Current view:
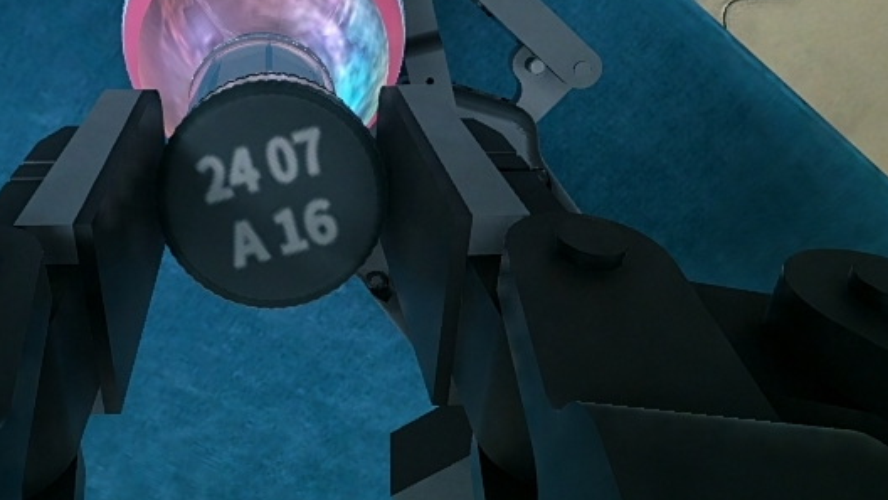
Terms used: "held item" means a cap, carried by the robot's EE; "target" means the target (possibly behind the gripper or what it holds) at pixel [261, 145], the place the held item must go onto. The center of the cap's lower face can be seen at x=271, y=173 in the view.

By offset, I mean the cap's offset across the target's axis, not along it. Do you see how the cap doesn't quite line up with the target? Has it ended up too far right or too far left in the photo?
It's ended up too far right.
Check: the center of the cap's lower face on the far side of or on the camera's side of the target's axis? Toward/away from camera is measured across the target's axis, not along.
Far side
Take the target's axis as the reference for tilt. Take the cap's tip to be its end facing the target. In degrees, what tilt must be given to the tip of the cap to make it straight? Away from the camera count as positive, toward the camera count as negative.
-18°
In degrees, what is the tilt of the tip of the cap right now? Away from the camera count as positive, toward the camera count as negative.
+18°
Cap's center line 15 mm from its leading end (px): x=271, y=193
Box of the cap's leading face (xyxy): [170, 71, 372, 270]
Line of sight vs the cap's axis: 10°
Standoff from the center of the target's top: 5.6 mm
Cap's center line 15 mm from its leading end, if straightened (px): x=272, y=226
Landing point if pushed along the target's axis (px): x=271, y=156
